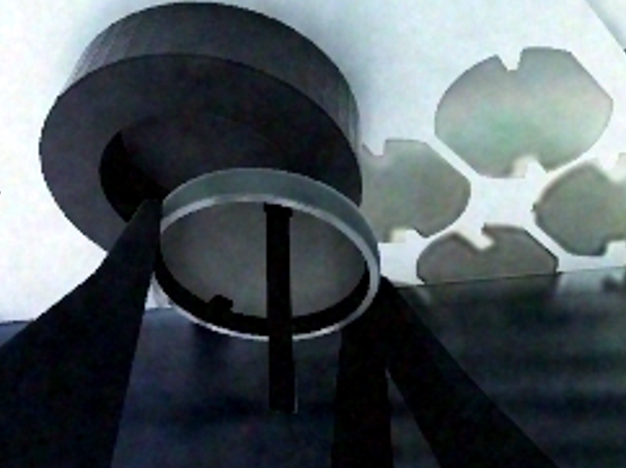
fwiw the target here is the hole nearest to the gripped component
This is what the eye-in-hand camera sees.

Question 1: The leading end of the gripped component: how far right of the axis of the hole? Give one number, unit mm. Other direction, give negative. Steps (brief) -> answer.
Leading end at [264, 241], hole at [199, 190]
Gap along the axis ≈ 22.0 mm
Pushed straight in, it lands at [273, 169]
Its miss has a component of 69.2 px right
Scale that way ≈ 4.12 px/mm
Offset = 69.2 / 4.12 = 16.8 mm
Answer: 16.8
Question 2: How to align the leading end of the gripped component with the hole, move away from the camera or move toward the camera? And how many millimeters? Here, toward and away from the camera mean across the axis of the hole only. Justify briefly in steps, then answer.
Leading end at [264, 241], hole at [199, 190]
Gap along the axis ≈ 22.0 mm
Pushed straight in, it lands at [273, 169]
Its miss has a component of 33.8 px toward the camera
Scale that way ≈ 2.89 px/mm
Offset = 33.8 / 2.89 = 11.7 mm
Answer: Away, 11.7 mm
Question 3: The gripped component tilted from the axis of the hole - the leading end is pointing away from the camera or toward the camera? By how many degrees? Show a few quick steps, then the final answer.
Leading end at [264, 241]
30 mm back along its center line: [246, 374]
If it were straight, that would be at [246, 373]
The difference has a component of 0.7 px away from the camera
At about 2.89 px/mm, that's 0.7 / 2.89 = 0.2 mm
Its tail end leans asin(0.2 / 30) = 0° that way
Answer: 0 deg
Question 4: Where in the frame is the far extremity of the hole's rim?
[190, 252]
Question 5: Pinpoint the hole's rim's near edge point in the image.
[209, 113]
